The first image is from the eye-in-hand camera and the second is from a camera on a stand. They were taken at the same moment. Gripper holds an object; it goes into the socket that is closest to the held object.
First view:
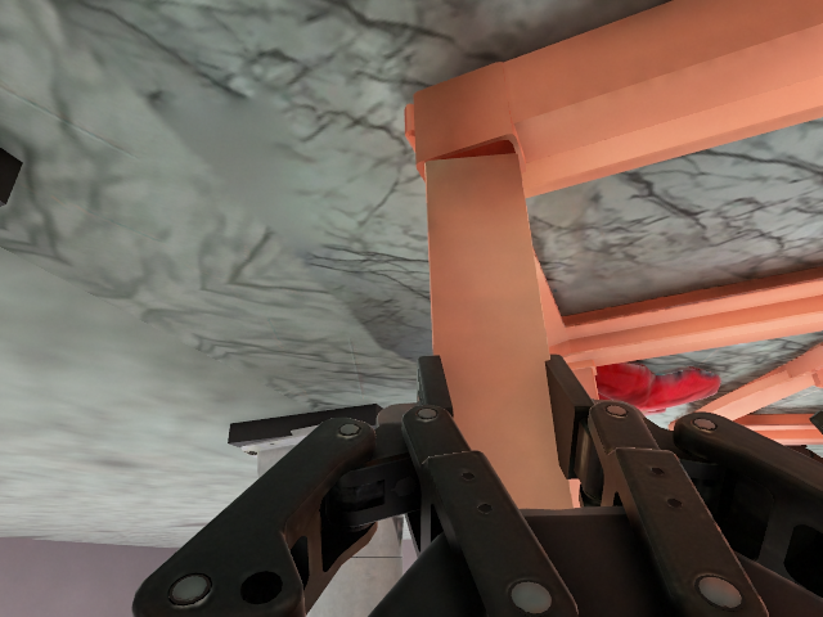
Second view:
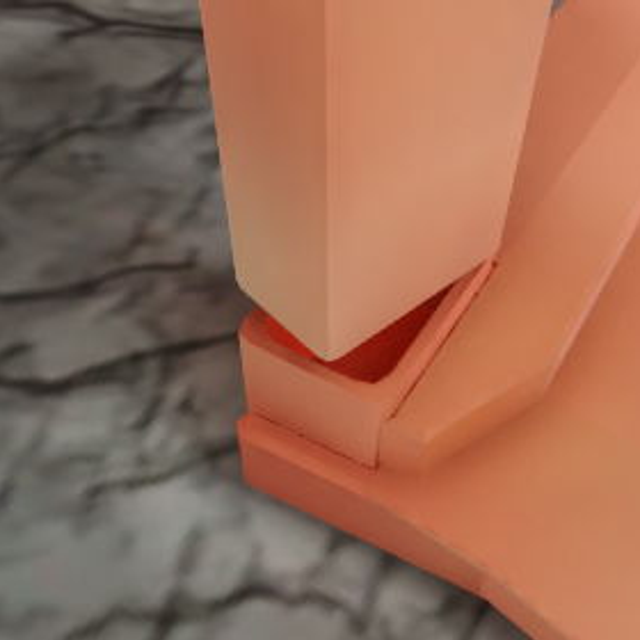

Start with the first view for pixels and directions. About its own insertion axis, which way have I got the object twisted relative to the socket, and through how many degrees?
Clockwise, through 18 degrees.

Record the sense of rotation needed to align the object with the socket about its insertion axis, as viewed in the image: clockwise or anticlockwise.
anticlockwise

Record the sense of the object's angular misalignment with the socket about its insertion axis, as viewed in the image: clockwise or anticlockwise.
clockwise

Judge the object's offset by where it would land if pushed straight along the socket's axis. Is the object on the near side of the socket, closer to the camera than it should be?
Yes

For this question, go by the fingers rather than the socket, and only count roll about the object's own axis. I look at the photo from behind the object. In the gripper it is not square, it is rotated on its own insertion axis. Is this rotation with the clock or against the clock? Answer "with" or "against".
against
